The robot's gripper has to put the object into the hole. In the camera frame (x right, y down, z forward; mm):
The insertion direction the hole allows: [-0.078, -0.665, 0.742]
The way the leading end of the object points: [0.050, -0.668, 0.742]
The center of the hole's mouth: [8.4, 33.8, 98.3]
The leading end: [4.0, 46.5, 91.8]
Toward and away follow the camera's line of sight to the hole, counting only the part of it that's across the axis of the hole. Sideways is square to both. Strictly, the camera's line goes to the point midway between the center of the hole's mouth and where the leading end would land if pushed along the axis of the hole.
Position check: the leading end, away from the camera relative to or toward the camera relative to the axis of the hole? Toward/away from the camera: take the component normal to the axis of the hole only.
away

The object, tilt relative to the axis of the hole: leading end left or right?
right

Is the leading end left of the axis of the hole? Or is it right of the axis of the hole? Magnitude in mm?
left, 6.0 mm
